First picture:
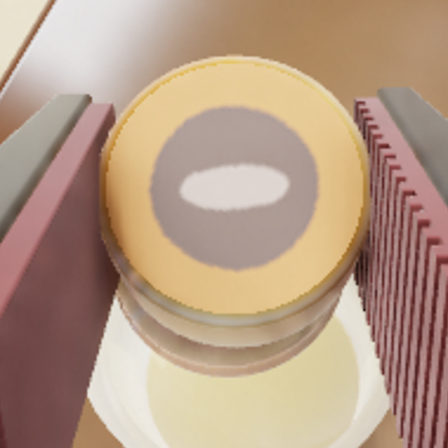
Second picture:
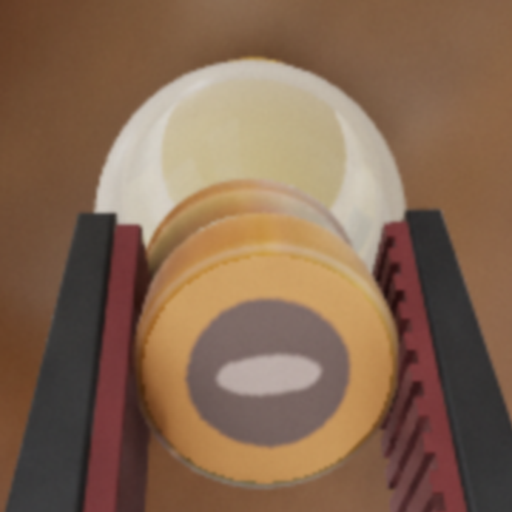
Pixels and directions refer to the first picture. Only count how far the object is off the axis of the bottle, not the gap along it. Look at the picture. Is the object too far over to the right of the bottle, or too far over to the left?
right

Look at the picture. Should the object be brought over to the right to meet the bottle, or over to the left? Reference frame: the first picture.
left

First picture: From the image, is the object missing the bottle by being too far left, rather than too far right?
No
